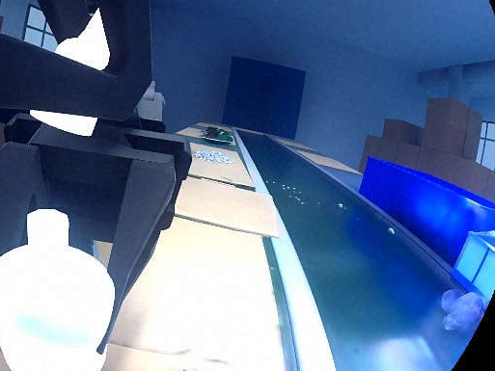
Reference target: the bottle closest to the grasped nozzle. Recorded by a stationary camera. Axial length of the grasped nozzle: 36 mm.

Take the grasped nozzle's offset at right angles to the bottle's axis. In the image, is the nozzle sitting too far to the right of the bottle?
Yes
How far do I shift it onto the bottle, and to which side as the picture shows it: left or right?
2 mm to the left
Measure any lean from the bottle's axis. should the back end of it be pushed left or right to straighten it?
left
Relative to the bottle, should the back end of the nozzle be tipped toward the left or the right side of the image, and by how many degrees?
Toward the left side, 14.5 degrees
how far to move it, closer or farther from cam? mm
farther, 3 mm
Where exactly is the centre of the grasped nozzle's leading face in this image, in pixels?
(60, 123)
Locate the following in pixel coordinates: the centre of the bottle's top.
(47, 218)
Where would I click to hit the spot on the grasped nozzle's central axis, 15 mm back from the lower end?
(82, 68)
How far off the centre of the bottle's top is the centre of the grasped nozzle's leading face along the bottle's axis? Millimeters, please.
29 mm
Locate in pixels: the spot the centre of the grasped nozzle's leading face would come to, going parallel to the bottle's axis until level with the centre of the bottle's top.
(54, 222)
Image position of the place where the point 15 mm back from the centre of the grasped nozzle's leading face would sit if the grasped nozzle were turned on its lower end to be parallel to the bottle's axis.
(67, 65)
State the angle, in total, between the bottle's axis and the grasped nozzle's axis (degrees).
14.5
